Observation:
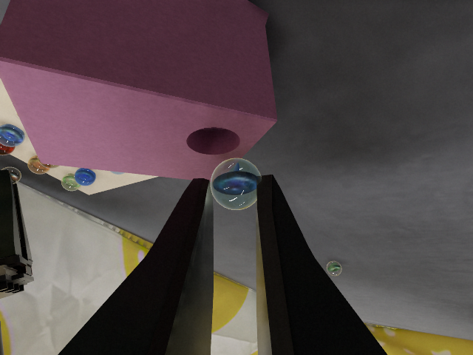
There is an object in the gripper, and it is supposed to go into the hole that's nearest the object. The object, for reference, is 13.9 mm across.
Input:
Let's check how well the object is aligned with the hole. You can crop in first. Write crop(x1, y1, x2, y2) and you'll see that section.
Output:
crop(150, 70, 320, 240)
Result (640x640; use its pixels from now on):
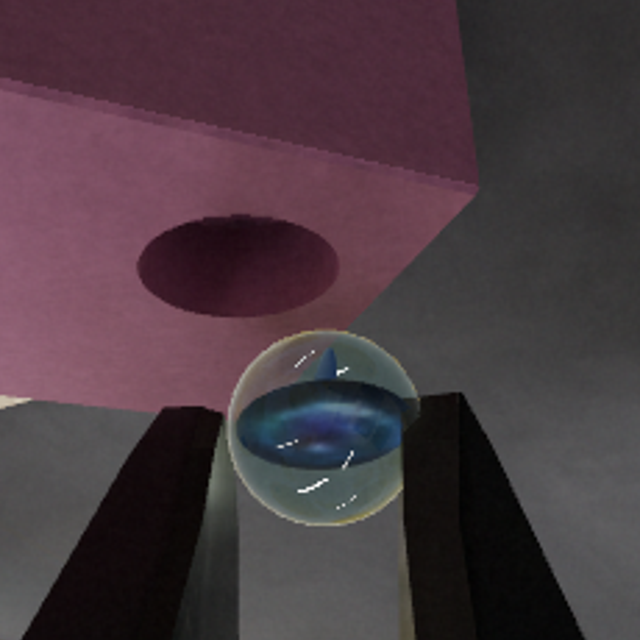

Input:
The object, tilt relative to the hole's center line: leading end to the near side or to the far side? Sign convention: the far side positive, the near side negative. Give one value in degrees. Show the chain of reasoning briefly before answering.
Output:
Leading end at (320, 348)
10 mm back along its center line: (327, 465)
If it were straight, that would be at (327, 474)
The difference has a component of 7.4 px to the near side
At about 4.64 px/mm, that's 7.4 / 4.64 = 1.6 mm
Its tail end leans asin(1.6 / 10) = 9° that way, so its leading end points to the far side
=> 9

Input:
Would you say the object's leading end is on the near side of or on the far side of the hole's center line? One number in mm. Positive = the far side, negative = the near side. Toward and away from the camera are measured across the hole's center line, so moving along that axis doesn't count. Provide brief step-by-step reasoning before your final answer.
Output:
Leading end at (320, 348), hole at (239, 271)
Gap along the axis ≈ 4.4 mm
Pushed straight in, it lands at (317, 296)
Its miss has a component of 28.1 px to the far side
Scale that way ≈ 6.63 px/mm
Offset = 28.1 / 6.63 = 4.2 mm
=> 4.2
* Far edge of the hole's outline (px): (244, 317)
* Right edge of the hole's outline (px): (339, 267)
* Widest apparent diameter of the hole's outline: 202 px
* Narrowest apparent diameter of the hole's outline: 102 px
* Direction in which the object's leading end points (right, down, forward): [-0.06, -0.85, 0.53]
